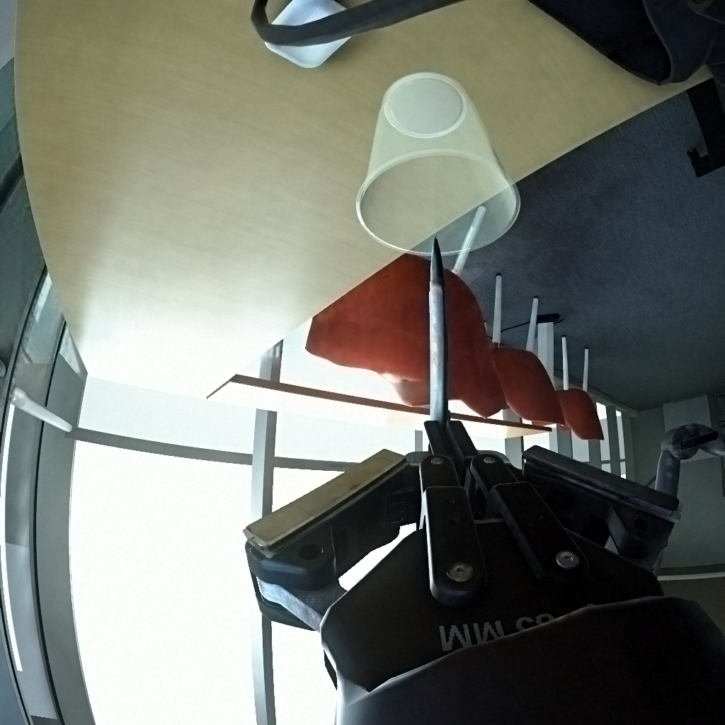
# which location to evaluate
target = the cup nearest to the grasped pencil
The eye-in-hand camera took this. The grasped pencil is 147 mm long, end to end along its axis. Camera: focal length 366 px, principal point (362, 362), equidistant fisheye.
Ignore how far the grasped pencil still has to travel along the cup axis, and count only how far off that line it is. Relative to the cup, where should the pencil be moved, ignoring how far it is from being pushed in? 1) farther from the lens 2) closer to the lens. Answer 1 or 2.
1
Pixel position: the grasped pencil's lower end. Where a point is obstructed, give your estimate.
(435, 236)
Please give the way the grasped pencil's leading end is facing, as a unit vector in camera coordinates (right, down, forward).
[0.02, -0.99, 0.10]
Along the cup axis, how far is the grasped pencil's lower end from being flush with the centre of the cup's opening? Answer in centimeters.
2.29 cm
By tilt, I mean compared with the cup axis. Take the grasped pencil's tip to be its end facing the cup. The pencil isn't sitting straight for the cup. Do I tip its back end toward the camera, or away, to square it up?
Toward
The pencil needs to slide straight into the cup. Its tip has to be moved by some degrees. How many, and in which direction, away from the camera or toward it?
12 degrees, away from the camera.
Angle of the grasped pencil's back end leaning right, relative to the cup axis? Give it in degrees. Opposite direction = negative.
-3
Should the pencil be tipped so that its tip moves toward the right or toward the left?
Its tip should move toward the left.
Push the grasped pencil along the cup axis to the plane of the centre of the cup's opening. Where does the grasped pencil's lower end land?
(431, 205)
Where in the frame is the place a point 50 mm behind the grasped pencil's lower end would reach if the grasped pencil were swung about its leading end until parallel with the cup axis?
(442, 322)
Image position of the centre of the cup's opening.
(439, 211)
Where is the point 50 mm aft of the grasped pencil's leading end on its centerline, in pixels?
(438, 328)
